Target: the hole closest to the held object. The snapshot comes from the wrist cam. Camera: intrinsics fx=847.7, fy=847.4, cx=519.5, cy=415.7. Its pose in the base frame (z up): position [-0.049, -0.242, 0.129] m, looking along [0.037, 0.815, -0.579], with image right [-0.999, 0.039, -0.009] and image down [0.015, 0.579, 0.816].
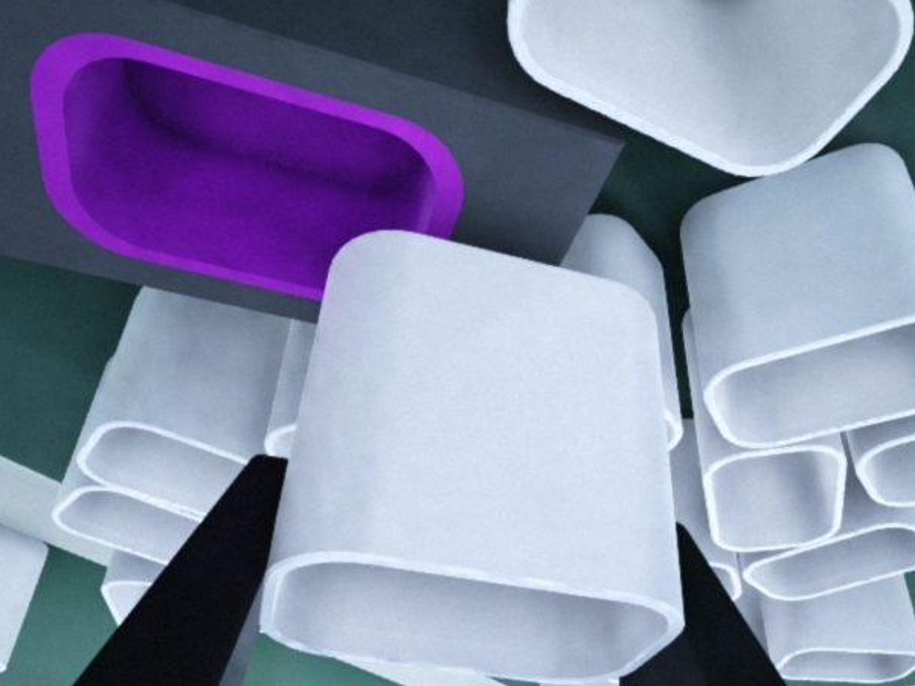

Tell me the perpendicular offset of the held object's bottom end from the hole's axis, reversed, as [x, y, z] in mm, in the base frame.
[30.9, -10.6, 0.0]

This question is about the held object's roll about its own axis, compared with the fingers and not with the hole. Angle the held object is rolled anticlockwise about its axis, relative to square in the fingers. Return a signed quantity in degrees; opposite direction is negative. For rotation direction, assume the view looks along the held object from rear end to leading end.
-0.8

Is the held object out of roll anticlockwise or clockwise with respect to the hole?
Anticlockwise

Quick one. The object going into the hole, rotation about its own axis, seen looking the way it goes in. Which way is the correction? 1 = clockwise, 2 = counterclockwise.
1

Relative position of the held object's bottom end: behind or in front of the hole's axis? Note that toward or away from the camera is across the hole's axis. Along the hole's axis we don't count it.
Behind

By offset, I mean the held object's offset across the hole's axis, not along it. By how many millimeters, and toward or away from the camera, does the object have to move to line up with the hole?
1.3 mm toward the camera.

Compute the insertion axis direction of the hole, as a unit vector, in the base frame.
[0.00, 0.00, -1.00]

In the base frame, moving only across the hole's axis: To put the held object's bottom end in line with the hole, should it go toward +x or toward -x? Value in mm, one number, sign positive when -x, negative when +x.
-30.9

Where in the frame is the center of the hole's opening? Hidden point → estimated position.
(254, 193)

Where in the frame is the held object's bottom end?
(487, 325)

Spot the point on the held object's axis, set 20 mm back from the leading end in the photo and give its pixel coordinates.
(479, 452)

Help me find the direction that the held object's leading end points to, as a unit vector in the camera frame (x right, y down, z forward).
[0.02, -0.82, 0.58]

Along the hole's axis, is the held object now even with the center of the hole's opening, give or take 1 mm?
No

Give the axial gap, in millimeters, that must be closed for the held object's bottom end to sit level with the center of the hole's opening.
14.8 mm

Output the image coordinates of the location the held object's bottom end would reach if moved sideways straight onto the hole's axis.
(232, 273)

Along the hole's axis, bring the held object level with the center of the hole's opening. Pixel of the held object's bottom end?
(490, 247)
